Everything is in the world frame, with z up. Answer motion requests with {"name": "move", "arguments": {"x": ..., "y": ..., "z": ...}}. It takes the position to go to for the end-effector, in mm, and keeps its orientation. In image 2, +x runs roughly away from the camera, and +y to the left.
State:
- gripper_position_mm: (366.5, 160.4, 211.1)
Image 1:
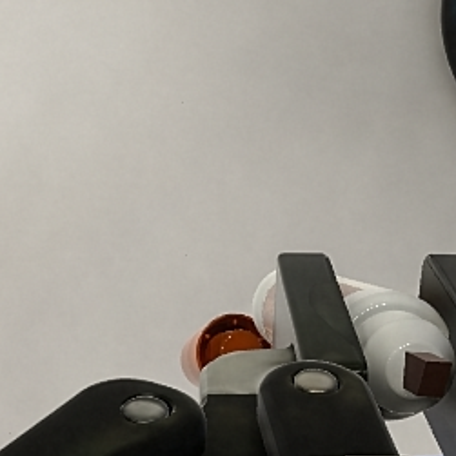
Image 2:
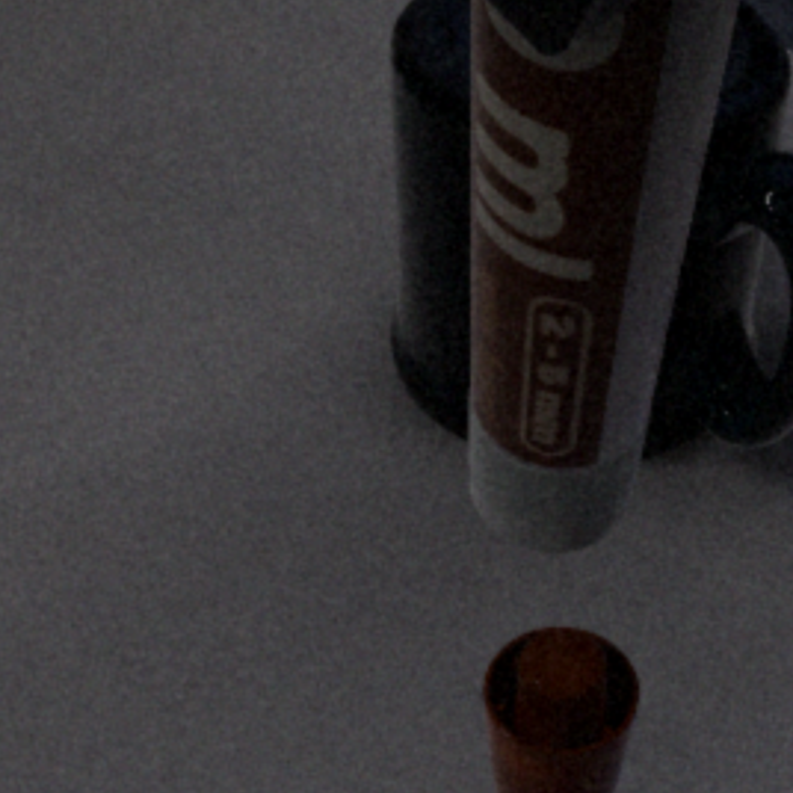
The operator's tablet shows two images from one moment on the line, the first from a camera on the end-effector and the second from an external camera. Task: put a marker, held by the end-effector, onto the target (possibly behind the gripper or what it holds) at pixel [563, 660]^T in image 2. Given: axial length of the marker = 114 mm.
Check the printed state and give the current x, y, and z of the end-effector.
(366.5, 160.4, 211.1)
